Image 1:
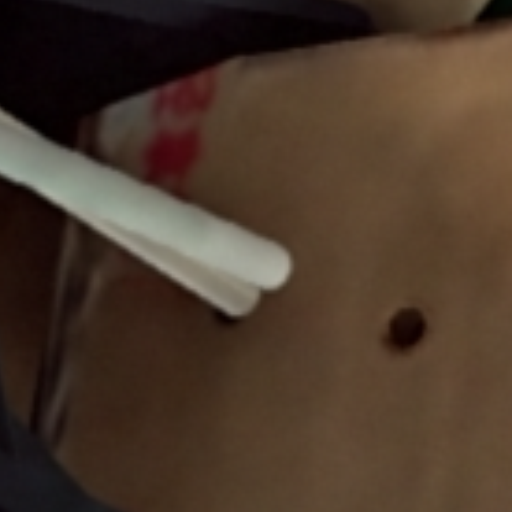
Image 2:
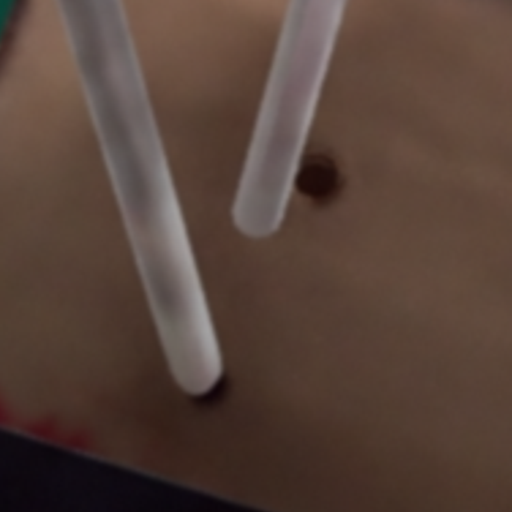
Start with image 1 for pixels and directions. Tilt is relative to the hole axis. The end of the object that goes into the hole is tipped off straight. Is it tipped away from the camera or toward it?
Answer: away
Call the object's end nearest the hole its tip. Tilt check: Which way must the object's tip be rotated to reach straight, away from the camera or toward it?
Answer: The tip must be rotated 4° toward the camera.
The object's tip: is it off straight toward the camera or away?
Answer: Away, by 4°.
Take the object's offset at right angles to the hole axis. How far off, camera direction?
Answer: 9.0 mm too far from the camera.
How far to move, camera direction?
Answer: 9.0 mm toward the camera.
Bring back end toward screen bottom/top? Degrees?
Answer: Toward screen top, 3°
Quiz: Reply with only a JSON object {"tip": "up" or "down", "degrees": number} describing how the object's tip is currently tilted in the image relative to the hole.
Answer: {"tip": "up", "degrees": 3}
